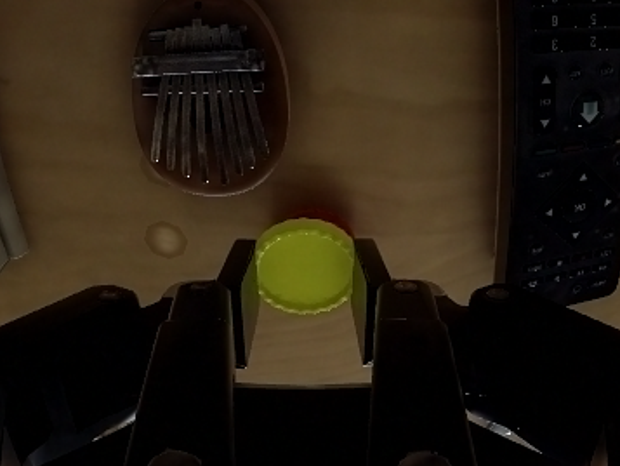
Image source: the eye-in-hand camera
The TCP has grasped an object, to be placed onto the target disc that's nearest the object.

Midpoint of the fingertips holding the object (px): (305, 270)
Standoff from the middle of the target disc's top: 32.5 mm
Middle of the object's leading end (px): (305, 262)
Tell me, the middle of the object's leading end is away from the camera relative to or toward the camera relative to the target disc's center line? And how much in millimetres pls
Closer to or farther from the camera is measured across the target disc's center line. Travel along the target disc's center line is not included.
Toward, 21.6 mm
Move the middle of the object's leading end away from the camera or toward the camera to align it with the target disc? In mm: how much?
Away, 21.6 mm
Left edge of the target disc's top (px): (272, 255)
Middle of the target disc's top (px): (315, 255)
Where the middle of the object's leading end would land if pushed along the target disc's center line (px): (305, 205)
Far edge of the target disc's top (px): (315, 287)
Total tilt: 1°
